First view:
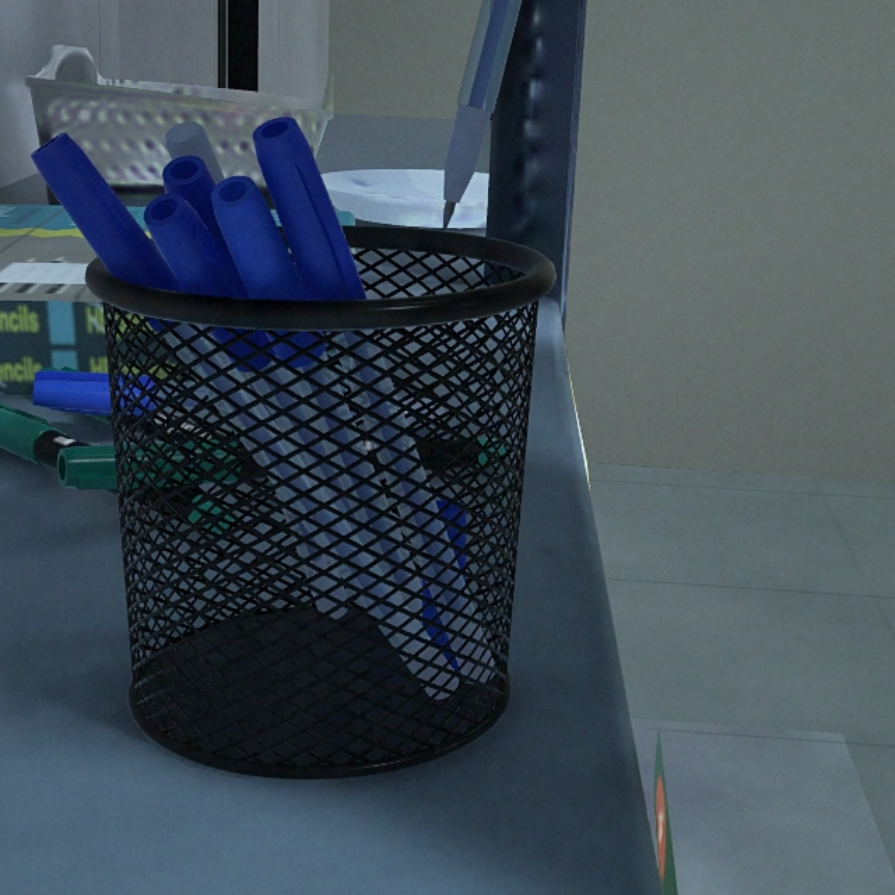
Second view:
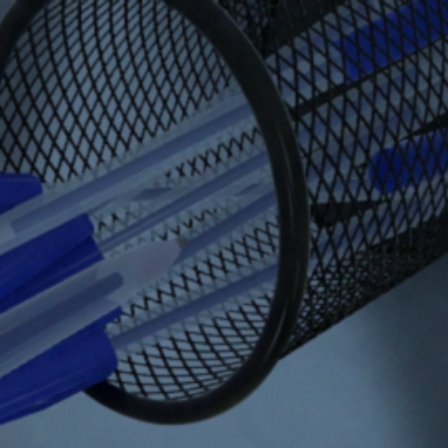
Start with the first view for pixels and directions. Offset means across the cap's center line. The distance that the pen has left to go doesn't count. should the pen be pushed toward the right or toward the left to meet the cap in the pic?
toward the right
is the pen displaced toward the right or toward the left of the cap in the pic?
toward the left
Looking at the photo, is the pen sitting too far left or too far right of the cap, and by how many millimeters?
Too far left, 1 mm
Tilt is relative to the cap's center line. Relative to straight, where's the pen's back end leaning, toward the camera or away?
It's leaning away from the camera.
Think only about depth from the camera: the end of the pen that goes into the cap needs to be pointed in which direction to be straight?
Away from the camera
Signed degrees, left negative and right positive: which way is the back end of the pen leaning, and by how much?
+14°
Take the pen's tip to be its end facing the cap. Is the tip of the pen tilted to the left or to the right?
The tip is tilted to the left.
